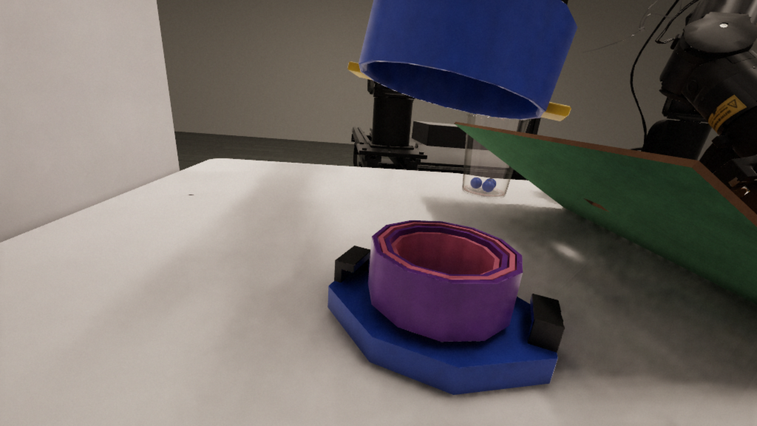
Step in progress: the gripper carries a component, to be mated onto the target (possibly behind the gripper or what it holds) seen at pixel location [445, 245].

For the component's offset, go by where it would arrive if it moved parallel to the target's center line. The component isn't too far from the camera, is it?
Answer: Yes, it is.

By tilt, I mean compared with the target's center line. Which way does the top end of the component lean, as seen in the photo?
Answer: Right

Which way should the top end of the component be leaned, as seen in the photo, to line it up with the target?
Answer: Left

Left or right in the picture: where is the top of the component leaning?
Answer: Right

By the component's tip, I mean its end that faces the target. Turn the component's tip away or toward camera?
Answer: away

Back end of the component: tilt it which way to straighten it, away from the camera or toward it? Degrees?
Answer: Toward the camera, 7°

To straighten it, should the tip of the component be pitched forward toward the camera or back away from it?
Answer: The tip should be pitched back away from the camera.

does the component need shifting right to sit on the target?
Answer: yes

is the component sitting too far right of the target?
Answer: no

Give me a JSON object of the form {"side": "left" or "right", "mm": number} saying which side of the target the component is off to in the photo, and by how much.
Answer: {"side": "left", "mm": 8.1}
